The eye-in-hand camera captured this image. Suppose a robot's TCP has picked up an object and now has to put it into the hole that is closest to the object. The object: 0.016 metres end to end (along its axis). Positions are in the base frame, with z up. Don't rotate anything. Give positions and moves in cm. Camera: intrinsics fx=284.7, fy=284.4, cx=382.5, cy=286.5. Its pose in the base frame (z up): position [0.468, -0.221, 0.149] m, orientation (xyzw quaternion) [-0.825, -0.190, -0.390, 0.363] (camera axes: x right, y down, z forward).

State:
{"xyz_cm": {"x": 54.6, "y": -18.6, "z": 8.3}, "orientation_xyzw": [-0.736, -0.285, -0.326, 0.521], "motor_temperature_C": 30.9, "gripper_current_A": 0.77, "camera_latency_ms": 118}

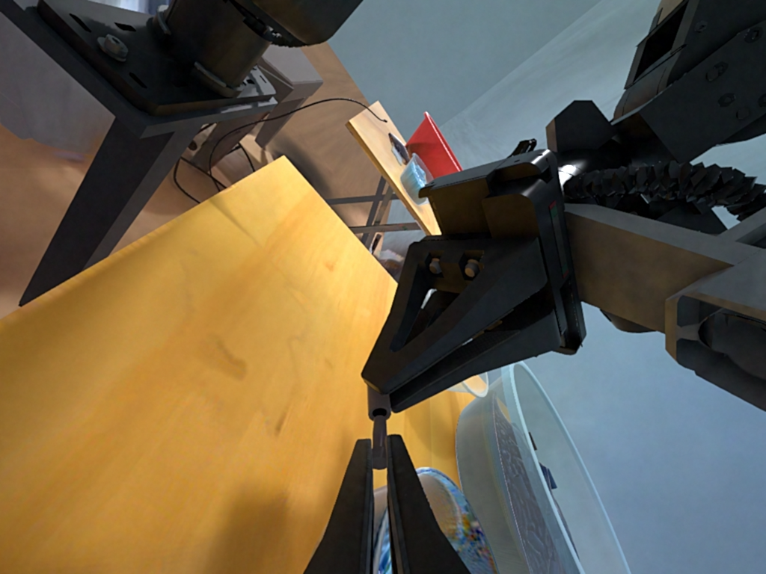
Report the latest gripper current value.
0.77 A

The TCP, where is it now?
{"x": 54.6, "y": -18.6, "z": 8.3}
